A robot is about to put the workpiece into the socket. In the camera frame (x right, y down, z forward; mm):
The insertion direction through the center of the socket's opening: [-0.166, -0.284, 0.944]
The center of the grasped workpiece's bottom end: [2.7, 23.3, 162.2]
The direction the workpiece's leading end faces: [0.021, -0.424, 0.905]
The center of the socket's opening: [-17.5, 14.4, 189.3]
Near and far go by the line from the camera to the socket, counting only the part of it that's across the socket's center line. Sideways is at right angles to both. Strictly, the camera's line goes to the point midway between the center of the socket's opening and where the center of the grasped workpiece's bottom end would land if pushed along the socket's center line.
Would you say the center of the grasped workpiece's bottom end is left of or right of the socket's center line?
right
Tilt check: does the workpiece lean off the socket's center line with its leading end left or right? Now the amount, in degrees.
right, 13°
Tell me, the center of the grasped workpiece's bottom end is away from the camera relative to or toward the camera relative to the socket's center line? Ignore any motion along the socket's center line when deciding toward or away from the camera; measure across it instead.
away
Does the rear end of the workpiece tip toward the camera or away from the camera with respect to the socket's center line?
away
